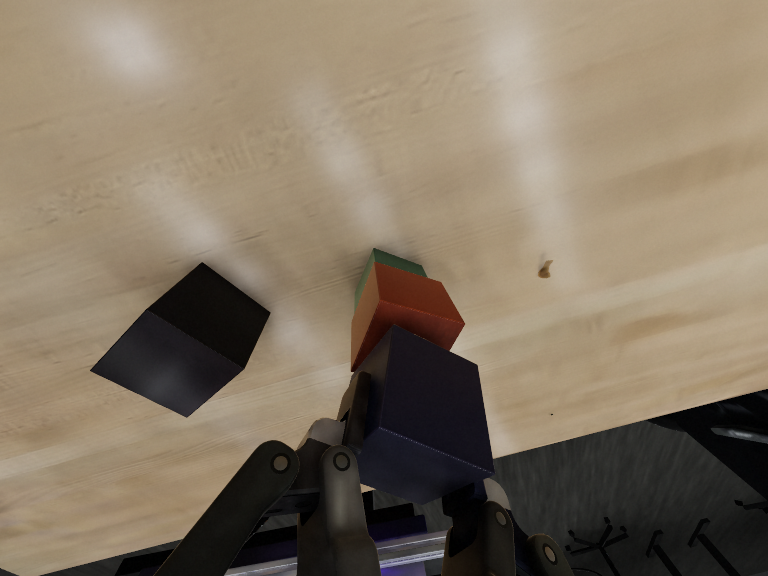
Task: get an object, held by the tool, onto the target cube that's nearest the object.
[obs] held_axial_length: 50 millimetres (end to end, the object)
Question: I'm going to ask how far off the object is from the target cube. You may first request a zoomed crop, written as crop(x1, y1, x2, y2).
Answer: crop(310, 240, 560, 490)
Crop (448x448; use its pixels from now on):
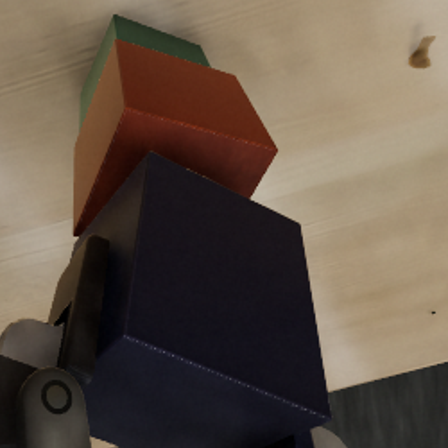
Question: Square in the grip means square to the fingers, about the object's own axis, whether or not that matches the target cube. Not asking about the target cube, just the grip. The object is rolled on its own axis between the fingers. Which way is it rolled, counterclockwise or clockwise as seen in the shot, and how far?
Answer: Clockwise, 1.5°
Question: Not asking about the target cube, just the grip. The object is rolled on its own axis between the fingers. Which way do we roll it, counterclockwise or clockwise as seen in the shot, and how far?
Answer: Counterclockwise, 1.5°
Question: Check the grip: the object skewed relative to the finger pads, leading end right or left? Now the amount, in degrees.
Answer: Left, 0.1 deg
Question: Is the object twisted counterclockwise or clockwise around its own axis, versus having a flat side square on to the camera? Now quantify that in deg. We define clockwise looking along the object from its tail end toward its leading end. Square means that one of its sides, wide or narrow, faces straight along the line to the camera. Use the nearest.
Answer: Clockwise, 28.7 deg
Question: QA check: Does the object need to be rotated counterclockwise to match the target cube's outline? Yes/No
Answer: Yes
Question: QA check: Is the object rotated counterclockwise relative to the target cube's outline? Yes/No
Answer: No
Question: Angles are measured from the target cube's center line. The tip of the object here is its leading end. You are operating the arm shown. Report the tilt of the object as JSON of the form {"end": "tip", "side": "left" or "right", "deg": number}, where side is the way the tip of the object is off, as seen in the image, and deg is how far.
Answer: {"end": "tip", "side": "right", "deg": 14.3}
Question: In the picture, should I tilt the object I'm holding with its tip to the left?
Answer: Yes
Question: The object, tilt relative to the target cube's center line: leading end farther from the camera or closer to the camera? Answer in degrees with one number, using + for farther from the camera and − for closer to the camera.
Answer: -5.6
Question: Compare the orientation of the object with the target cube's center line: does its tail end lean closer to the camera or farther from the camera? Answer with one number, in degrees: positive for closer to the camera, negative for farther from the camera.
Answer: -5.6
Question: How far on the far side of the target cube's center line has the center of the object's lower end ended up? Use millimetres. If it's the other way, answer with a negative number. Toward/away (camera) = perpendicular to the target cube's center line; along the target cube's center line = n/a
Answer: 7
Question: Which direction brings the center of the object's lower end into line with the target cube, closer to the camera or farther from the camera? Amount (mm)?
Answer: Closer, 7 mm
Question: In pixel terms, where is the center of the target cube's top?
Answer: (172, 194)
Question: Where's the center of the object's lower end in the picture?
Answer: (180, 233)
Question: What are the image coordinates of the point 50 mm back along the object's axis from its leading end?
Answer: (167, 417)
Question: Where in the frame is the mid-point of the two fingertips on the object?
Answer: (171, 287)
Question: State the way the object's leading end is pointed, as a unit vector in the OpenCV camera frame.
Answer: [0.13, -0.59, 0.79]
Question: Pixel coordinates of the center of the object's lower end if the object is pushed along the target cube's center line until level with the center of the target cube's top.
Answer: (175, 211)
